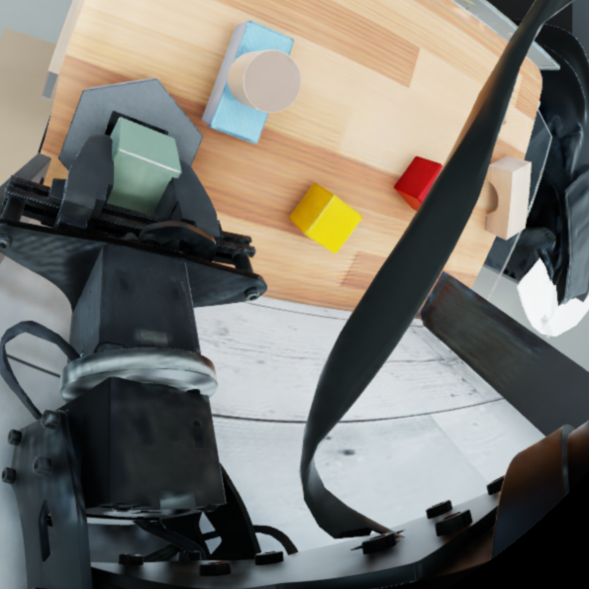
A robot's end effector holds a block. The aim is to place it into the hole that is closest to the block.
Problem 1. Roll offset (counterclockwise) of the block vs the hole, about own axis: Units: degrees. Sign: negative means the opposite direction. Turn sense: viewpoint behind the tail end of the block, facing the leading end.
-4
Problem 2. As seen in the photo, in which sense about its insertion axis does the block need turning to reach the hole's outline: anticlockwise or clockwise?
anticlockwise
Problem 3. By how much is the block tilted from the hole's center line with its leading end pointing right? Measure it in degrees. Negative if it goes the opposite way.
-1
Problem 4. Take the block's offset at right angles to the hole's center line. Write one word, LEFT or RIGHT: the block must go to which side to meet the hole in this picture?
LEFT
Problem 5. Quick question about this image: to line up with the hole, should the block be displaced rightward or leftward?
It should be displaced leftward.
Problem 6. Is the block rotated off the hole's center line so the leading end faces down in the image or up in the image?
Up
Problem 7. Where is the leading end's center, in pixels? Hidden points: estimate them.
[134, 151]
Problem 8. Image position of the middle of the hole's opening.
[130, 148]
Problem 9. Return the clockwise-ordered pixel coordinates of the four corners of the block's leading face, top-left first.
[119, 115], [175, 138], [148, 182], [95, 163]
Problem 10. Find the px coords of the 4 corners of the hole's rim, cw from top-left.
[112, 110], [168, 131], [147, 185], [92, 164]
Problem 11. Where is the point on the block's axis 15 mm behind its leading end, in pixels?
[135, 169]
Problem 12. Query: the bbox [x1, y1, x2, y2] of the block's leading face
[95, 115, 175, 182]
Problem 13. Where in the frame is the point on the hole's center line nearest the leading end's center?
[129, 152]
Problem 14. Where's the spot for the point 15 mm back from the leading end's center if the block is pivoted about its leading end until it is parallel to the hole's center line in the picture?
[134, 158]
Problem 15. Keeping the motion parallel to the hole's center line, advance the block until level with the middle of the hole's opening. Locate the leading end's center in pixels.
[135, 147]
